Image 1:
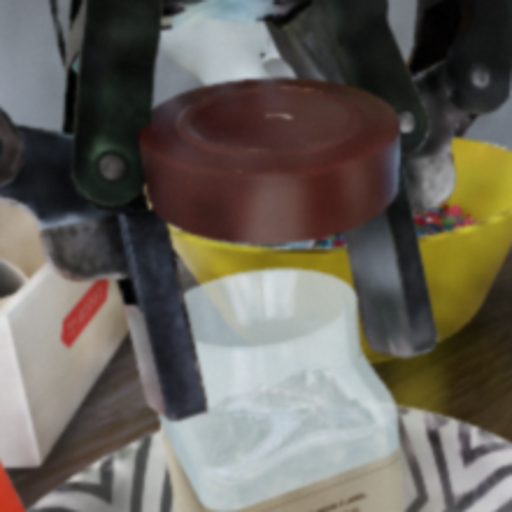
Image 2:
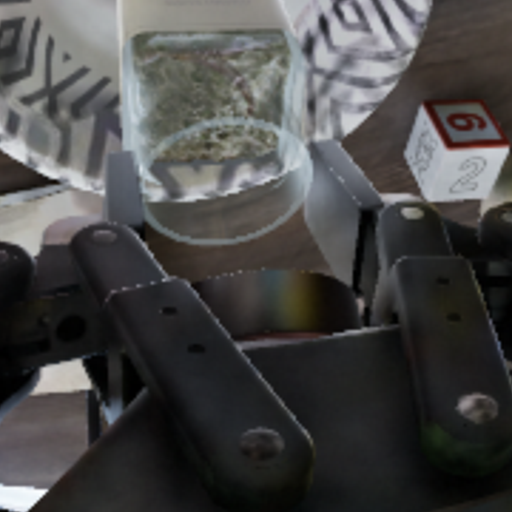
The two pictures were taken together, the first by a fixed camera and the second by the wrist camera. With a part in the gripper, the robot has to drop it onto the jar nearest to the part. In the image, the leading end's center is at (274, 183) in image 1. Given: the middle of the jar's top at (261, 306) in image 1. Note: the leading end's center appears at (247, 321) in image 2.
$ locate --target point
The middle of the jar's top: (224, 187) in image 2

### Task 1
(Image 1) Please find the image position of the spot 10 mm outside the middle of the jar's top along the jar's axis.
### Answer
(255, 259)
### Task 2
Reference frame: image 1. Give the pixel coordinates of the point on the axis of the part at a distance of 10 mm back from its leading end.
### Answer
(271, 131)
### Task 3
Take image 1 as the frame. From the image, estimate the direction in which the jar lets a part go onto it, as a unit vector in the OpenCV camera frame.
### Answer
[0.06, 0.93, 0.37]
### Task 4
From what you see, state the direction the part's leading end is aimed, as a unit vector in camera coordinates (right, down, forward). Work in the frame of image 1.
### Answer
[-0.01, 0.86, 0.51]
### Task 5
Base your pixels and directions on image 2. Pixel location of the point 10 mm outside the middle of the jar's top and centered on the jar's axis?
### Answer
(230, 221)
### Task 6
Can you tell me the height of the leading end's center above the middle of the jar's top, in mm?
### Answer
28
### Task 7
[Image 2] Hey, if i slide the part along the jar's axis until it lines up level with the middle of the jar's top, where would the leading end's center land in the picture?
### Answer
(228, 220)
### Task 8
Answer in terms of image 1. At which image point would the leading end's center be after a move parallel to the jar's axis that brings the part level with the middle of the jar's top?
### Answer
(289, 323)
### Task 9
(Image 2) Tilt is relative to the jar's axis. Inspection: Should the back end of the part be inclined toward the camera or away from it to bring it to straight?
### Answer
The back end should be inclined 9° toward the camera.
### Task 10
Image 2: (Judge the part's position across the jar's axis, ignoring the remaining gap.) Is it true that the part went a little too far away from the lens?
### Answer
Yes
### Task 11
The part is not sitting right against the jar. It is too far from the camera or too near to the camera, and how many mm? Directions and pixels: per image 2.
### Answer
Too far from the camera, by 11 mm.
